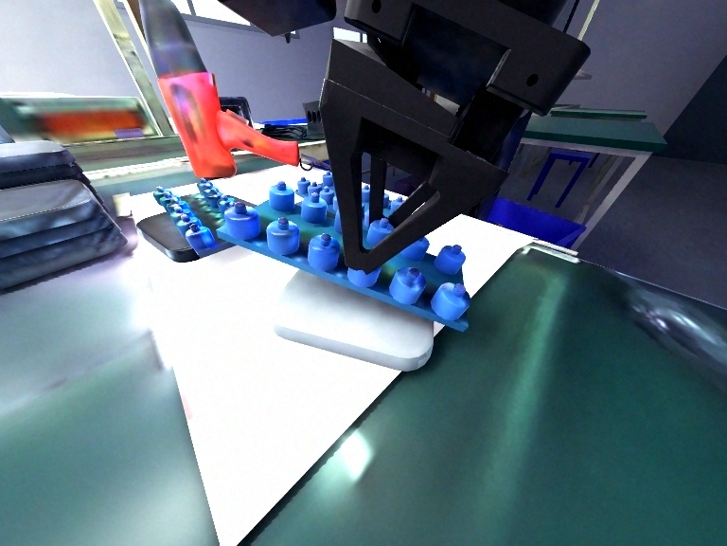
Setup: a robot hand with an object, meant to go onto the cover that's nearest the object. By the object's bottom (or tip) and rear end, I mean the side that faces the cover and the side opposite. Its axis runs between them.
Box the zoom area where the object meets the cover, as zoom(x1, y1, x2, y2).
zoom(200, 130, 560, 490)
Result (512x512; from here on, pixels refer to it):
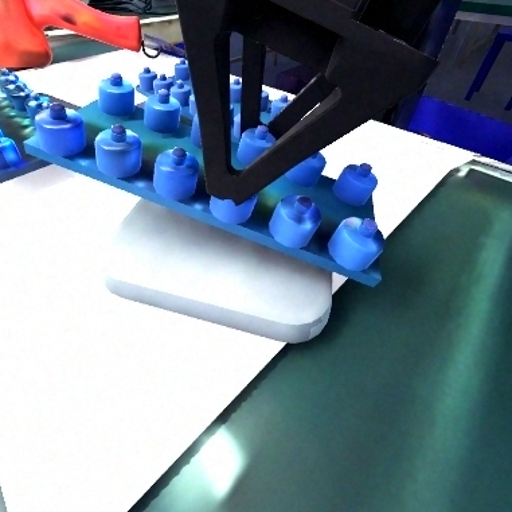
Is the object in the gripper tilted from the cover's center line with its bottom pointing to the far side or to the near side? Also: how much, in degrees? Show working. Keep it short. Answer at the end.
If it were straight, the object would be seen about 54° from end-on
It's seen about 51° from end-on
Its rear end leans 54 - 51 = 3° to the near side, so its bottom points to the far side
=> far side, 3°
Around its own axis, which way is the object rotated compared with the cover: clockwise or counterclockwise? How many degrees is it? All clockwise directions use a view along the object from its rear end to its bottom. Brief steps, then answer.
Across its bottom, its midline runs from [71, 124] to [369, 237]
Matched to the cover, that would run from [69, 125] to [369, 236]
So it's rolled about 1° clockwise
=> clockwise, 1°
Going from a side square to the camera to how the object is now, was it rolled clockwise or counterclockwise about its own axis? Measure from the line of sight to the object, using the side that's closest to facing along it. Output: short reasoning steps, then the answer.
Across its bottom, its midline runs from [71, 124] to [369, 237]
Square to the camera, that would run from [53, 138] to [365, 217]
So it's rolled about 11° clockwise
=> clockwise
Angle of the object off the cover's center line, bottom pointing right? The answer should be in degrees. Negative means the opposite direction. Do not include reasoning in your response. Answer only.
-12
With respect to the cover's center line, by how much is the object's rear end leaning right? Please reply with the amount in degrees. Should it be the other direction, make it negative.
+12
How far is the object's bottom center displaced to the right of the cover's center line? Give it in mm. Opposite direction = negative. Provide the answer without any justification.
-8.5
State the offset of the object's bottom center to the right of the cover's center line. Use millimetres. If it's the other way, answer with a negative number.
-8.5
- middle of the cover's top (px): [231, 213]
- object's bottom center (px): [215, 179]
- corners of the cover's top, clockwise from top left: [178, 149], [336, 175], [330, 335], [80, 268]
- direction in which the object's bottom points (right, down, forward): [-0.22, 0.71, 0.67]
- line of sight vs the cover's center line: 48°
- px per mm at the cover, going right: 1.7
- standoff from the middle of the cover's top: 24.5 mm
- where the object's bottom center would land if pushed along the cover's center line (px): [216, 214]
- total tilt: 13°
